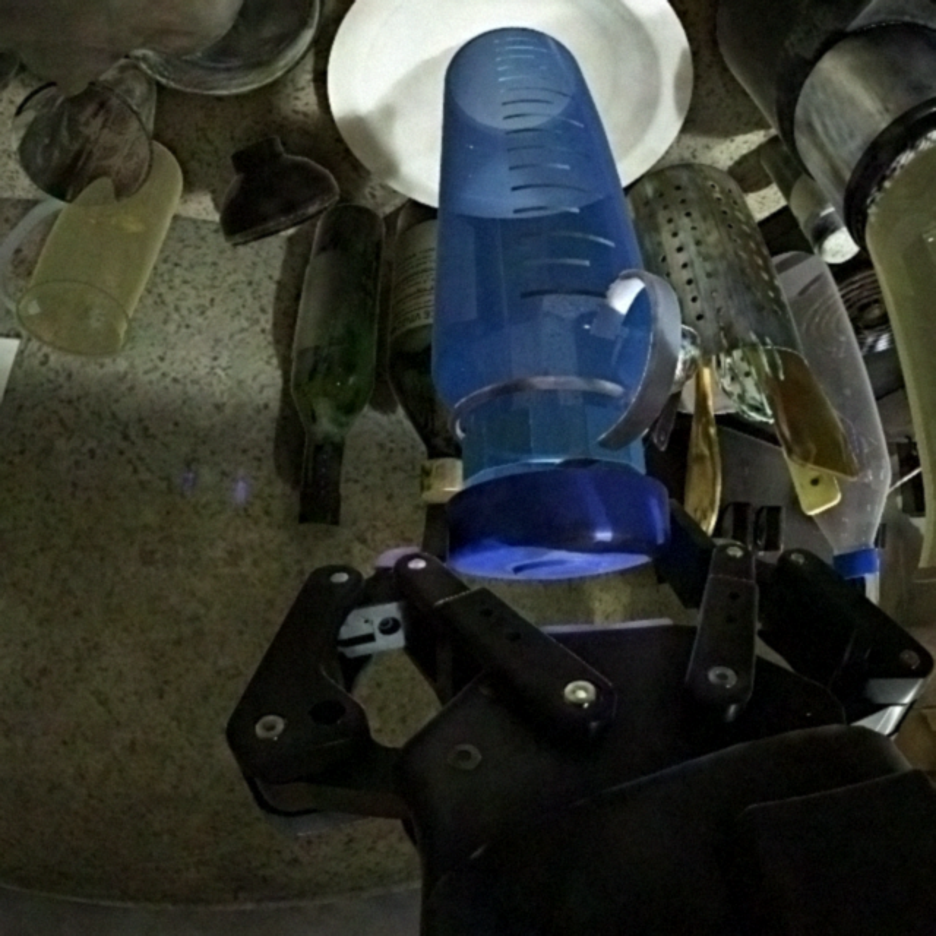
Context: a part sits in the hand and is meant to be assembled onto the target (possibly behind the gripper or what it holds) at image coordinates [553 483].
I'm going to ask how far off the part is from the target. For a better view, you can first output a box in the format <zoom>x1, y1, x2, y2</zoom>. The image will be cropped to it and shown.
<zoom>340, 220, 720, 600</zoom>
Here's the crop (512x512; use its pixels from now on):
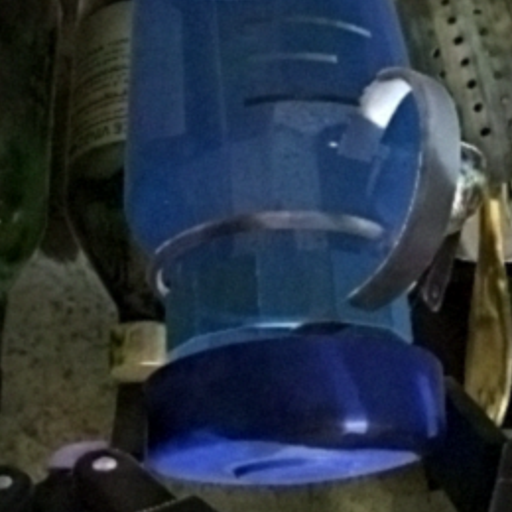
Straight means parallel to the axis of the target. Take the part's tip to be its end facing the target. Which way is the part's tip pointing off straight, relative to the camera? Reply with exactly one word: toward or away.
away
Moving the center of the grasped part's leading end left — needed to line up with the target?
yes
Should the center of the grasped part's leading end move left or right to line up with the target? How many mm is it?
left, 0.9 mm
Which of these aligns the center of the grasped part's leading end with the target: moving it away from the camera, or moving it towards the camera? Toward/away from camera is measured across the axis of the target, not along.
away
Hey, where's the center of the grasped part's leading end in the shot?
(293, 382)
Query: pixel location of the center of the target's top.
(288, 356)
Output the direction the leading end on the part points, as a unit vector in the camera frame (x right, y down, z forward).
[0.00, -0.94, 0.35]
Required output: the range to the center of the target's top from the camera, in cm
17.8 cm
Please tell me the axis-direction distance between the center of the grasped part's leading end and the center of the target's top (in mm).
10.4 mm
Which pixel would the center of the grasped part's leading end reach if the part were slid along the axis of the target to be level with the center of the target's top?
(291, 341)
